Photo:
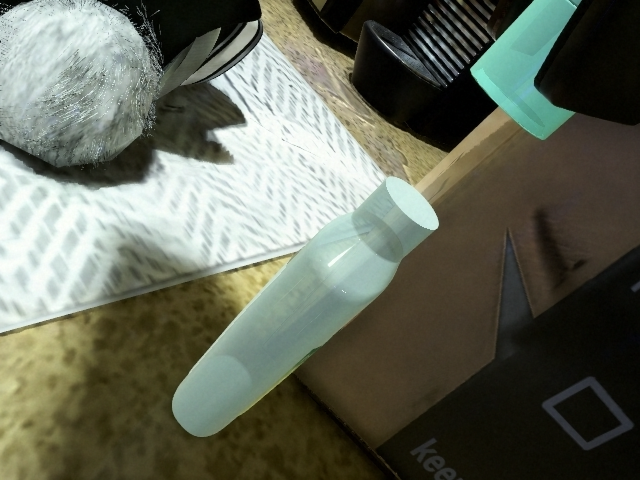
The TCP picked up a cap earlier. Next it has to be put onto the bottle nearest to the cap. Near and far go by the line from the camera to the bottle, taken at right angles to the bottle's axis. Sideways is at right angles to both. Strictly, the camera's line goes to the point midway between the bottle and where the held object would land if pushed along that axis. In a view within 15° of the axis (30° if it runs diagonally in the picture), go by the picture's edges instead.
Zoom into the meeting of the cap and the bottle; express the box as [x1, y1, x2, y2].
[330, 20, 620, 310]
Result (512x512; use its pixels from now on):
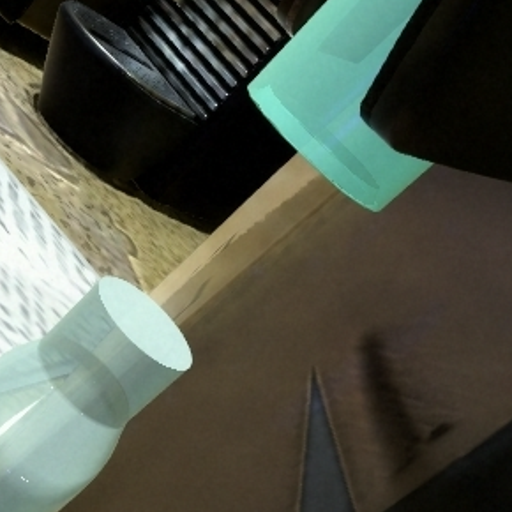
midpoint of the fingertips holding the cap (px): (395, 100)
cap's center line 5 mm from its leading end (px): (343, 117)
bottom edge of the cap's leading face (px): (377, 213)
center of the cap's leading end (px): (311, 149)
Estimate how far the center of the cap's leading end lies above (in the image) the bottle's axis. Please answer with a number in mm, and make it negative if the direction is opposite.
+1.2
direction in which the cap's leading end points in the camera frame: [-0.59, 0.62, 0.52]
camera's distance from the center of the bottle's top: 12.4 cm
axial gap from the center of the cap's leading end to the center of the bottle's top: 30.4 mm
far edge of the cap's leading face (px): (319, 142)
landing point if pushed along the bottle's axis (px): (143, 312)
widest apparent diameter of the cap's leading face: 181 px
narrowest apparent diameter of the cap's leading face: 22 px
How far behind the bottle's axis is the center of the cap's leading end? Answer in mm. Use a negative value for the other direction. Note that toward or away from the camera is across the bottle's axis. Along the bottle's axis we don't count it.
+2.1
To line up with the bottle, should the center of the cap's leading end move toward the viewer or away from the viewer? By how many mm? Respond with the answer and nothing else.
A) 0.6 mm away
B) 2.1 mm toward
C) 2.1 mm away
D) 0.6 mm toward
B
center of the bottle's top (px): (145, 321)
